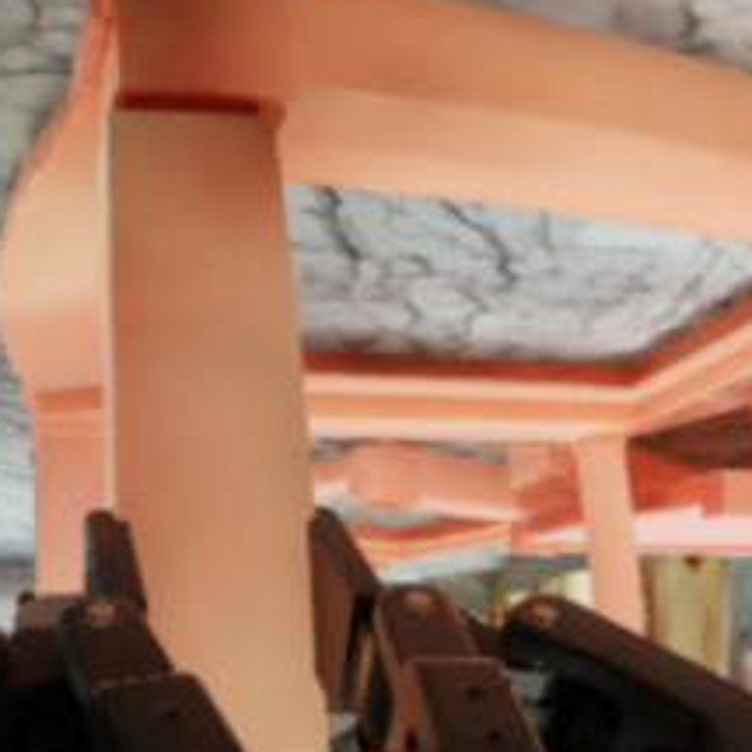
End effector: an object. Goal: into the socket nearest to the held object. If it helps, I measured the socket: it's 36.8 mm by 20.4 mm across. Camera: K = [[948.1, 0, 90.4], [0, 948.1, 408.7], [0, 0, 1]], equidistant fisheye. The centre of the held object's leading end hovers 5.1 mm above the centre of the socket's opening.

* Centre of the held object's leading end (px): (184, 139)
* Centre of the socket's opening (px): (200, 123)
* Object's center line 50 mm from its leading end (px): (199, 354)
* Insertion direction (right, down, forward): [-0.01, -0.96, 0.29]
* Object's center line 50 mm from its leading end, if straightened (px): (197, 357)
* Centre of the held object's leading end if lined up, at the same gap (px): (201, 142)
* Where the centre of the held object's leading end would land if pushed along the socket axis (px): (183, 120)
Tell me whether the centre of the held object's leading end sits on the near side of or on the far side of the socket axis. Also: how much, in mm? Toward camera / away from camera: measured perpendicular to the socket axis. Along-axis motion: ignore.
Near side, 1.7 mm
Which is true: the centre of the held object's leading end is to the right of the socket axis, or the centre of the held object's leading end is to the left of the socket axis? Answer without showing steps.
Left
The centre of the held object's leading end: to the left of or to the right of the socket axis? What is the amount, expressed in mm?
Left, 3.6 mm
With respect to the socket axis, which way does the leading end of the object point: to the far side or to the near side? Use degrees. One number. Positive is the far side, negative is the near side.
2
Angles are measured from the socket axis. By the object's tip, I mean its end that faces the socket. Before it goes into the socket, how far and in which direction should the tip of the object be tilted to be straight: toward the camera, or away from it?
2° toward the camera
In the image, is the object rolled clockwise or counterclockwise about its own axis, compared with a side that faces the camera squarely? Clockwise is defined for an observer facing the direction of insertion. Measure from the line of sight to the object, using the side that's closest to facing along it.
Clockwise
